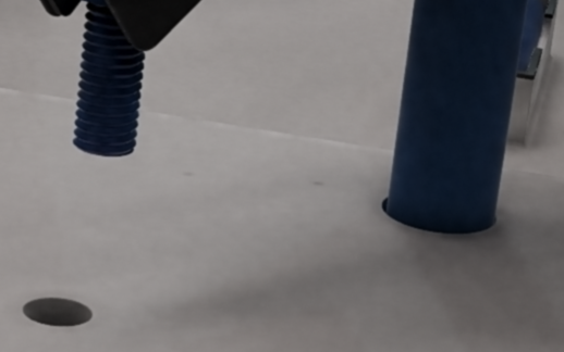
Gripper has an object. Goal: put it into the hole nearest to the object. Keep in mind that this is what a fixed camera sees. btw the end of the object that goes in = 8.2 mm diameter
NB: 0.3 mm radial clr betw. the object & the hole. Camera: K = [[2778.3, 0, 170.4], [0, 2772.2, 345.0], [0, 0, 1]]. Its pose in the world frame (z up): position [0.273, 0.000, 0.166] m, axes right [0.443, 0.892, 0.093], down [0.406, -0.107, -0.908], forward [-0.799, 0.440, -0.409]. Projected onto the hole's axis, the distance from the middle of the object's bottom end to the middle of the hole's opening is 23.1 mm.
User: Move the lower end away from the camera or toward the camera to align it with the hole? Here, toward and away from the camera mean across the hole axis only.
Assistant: toward
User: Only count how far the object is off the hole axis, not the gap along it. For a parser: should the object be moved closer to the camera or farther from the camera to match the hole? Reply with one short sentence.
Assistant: It should be moved closer to the camera.
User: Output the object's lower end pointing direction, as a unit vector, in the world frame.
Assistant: [0.00, -0.01, -1.00]
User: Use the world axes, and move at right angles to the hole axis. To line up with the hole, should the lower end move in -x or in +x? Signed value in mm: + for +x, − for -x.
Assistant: -1
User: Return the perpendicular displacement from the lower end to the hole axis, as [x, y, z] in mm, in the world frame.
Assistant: [-1.1, -4.1, 0.0]
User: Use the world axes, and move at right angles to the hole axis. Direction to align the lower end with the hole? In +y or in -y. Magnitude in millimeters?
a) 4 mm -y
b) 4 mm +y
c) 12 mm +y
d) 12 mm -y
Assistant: a
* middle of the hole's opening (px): (57, 311)
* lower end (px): (103, 147)
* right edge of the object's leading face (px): (135, 150)
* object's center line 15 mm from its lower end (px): (115, 36)
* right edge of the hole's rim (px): (92, 314)
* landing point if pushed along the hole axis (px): (89, 311)
